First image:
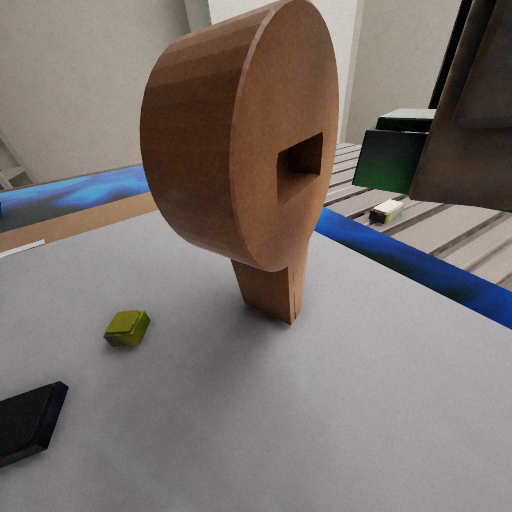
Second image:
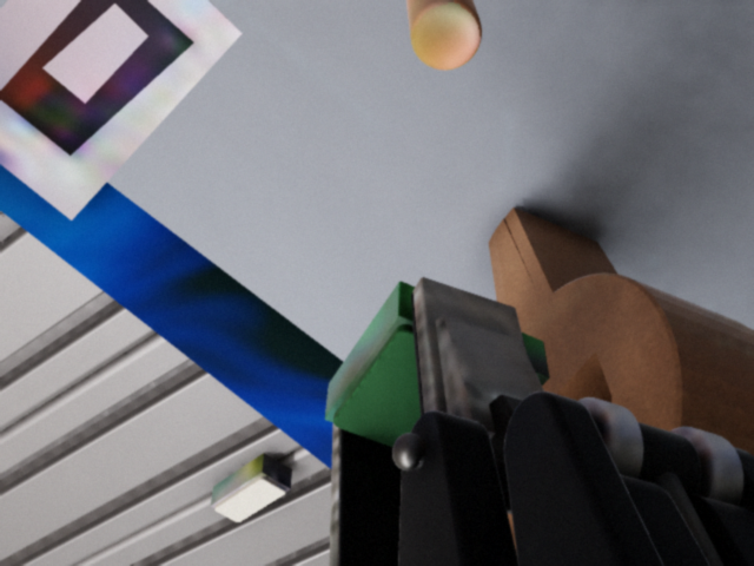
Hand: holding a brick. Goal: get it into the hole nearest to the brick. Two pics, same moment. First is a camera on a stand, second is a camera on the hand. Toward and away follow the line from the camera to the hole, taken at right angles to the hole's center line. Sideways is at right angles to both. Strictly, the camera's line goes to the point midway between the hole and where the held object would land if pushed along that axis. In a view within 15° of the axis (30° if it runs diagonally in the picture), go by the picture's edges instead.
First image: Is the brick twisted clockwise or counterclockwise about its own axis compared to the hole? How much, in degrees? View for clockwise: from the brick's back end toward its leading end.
clockwise, 2°
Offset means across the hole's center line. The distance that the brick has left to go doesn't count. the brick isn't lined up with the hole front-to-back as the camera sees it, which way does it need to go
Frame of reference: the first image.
back, away from the camera
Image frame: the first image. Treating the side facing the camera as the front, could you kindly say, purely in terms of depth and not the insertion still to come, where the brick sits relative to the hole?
In front of it
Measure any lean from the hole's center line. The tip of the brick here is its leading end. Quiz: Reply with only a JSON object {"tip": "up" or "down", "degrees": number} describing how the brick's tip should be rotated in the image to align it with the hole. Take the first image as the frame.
{"tip": "down", "degrees": 4}
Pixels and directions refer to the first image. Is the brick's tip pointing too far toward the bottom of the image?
No
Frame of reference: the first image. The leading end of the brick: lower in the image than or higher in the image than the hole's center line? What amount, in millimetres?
higher, 6.9 mm
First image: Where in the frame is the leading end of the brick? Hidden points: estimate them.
(375, 141)
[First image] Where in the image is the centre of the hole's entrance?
(303, 166)
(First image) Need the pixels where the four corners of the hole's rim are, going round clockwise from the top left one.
(275, 153), (323, 130), (320, 174), (277, 209)
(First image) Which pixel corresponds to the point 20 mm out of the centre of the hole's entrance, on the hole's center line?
(368, 170)
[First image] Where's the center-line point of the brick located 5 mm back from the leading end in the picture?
(399, 143)
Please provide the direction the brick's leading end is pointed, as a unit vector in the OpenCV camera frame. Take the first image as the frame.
[-0.83, -0.33, 0.46]
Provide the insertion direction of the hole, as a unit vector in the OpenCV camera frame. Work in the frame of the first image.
[-0.83, -0.27, 0.49]
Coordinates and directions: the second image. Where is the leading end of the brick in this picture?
(502, 411)
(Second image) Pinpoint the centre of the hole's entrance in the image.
(556, 428)
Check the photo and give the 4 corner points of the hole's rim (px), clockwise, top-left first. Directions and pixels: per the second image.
(595, 351), (615, 405), (519, 502), (508, 447)
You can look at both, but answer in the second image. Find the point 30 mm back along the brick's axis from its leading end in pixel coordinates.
(368, 359)
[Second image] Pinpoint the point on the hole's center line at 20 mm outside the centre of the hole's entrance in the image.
(480, 404)
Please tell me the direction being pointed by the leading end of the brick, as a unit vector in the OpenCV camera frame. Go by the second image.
[0.89, 0.37, 0.26]
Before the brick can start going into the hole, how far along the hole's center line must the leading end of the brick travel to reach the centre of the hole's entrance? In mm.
21.3 mm
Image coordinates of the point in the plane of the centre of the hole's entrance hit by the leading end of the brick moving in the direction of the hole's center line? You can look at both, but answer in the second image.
(588, 438)
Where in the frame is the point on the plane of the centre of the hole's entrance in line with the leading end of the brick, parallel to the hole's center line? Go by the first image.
(292, 141)
